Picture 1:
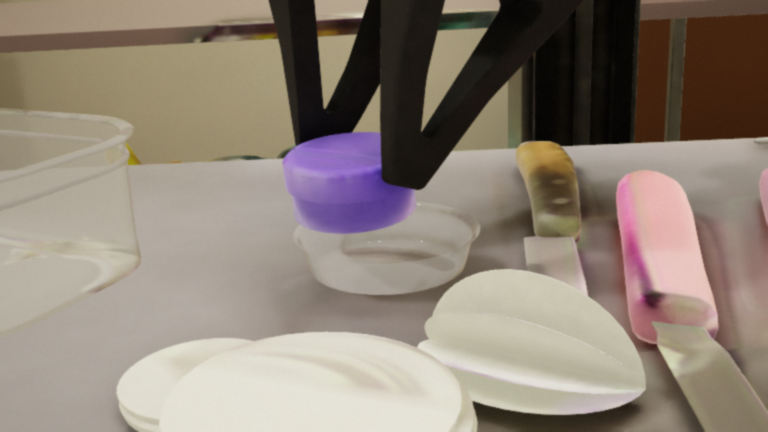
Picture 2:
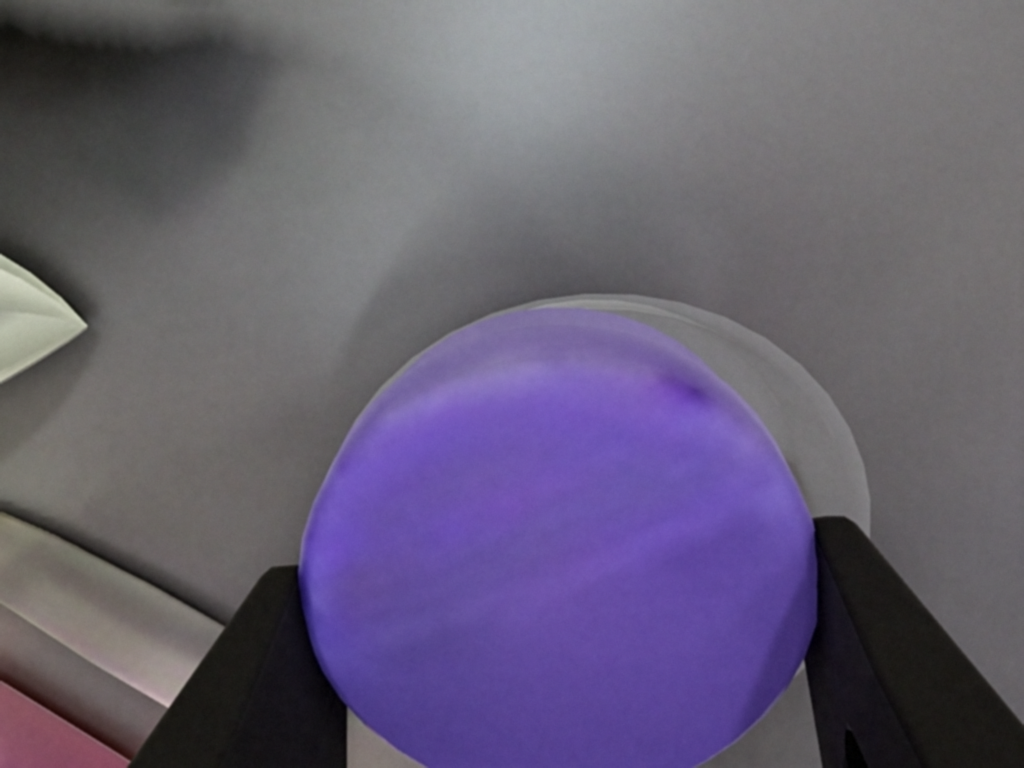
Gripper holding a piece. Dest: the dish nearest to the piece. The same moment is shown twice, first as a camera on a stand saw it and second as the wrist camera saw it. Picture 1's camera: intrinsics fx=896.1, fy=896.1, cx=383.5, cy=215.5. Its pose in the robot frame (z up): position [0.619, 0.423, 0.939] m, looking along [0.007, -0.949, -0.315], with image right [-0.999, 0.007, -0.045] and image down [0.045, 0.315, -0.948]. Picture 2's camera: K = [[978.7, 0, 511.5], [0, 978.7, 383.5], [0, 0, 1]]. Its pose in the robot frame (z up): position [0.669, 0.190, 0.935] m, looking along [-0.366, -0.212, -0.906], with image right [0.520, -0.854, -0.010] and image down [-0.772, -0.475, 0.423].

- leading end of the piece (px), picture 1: (355, 209)
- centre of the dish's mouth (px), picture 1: (386, 230)
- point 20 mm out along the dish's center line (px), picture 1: (383, 170)
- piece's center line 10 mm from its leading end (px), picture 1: (351, 178)
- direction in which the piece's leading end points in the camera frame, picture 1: [0.08, 0.92, 0.38]
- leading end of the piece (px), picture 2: (557, 495)
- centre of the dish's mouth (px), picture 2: (594, 549)
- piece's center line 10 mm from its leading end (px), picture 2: (556, 550)
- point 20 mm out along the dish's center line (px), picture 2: (609, 674)
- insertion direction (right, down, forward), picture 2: [0.01, -0.42, 0.91]
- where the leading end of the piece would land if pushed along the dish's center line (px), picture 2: (553, 439)
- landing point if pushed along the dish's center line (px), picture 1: (357, 243)
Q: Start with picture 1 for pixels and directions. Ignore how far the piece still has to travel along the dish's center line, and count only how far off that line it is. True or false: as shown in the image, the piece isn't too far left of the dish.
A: False
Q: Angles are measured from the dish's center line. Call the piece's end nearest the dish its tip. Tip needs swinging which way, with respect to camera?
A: Toward the camera.
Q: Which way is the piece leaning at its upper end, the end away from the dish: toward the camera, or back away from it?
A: Toward the camera
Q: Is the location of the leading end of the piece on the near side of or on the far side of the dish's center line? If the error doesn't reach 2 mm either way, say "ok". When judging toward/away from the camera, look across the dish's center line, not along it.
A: near side
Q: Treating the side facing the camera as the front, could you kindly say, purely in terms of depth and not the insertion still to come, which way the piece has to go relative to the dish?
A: Toward the back
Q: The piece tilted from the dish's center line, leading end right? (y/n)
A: yes
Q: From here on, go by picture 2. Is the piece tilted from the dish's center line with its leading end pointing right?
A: yes
